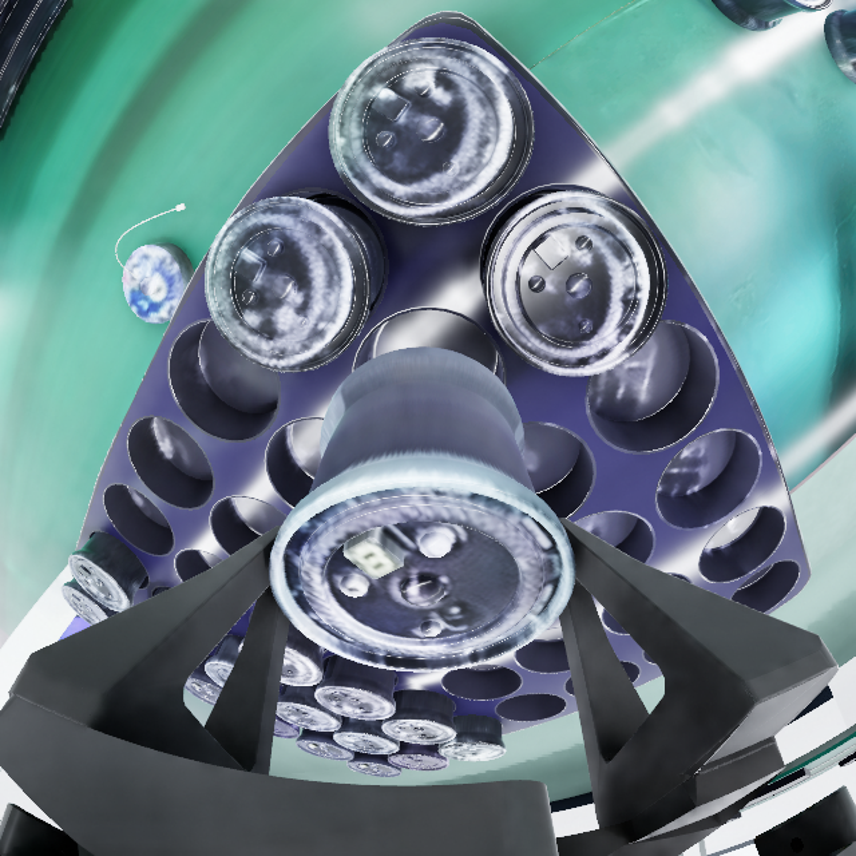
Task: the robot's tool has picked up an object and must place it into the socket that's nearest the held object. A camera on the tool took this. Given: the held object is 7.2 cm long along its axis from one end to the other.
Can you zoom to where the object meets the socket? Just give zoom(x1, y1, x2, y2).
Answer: zoom(230, 110, 760, 640)
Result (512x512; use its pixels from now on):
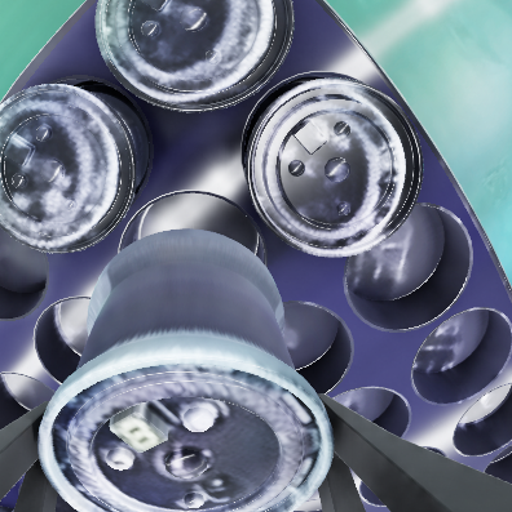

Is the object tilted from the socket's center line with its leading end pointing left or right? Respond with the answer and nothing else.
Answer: Left

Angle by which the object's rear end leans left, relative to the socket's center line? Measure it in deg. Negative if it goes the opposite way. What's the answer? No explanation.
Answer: -5
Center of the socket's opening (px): (191, 263)
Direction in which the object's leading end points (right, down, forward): [-0.01, -0.50, 0.86]
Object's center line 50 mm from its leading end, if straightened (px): (168, 408)
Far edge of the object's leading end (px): (172, 387)
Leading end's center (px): (185, 316)

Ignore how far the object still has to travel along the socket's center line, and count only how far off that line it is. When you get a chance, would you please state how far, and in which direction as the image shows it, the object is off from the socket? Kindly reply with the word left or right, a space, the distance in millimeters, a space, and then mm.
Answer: right 1.8 mm

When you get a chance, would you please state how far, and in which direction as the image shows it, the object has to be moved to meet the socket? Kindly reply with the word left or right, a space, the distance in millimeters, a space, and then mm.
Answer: left 1.8 mm
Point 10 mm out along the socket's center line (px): (190, 272)

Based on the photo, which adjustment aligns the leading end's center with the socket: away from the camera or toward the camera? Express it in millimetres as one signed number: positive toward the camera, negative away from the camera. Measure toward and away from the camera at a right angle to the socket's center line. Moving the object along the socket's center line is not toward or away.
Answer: -4.6
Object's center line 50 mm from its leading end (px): (185, 410)
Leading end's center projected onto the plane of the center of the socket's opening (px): (197, 256)
